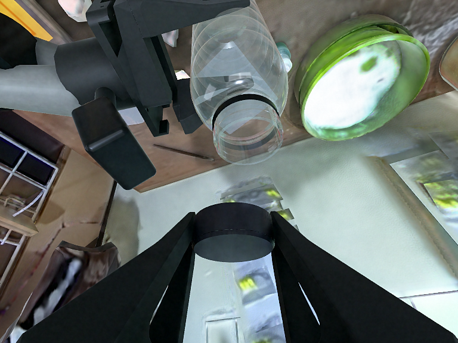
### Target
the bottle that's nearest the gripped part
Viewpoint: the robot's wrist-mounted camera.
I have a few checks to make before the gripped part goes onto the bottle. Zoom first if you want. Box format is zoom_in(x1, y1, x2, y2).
zoom_in(120, 80, 360, 320)
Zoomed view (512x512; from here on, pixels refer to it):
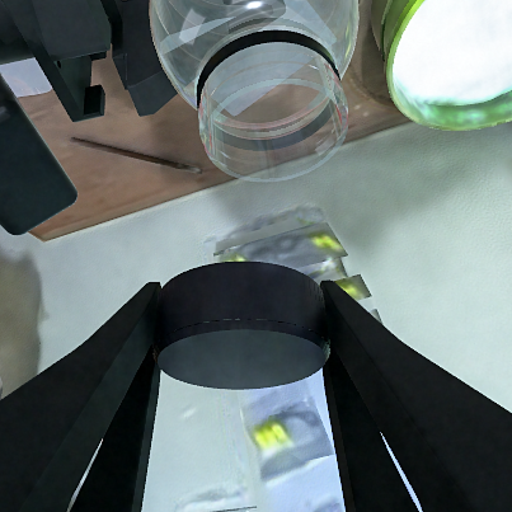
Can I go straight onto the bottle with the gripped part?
No. Swing the gripped part's tail end 3.7° right and 2.5° farther from the camera, pivoting on its leading end. Shift the gripped part 14 mm right and 16 mm closer to the camera. Then slide it straight on.
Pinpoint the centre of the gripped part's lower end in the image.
(240,303)
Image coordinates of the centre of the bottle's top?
(275,136)
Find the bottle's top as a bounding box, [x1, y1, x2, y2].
[203, 78, 348, 182]
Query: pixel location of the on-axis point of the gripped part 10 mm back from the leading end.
(241,345)
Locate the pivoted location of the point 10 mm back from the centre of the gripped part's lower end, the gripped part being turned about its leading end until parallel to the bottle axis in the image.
(244,346)
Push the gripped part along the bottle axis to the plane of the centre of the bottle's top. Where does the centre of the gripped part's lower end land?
(228,183)
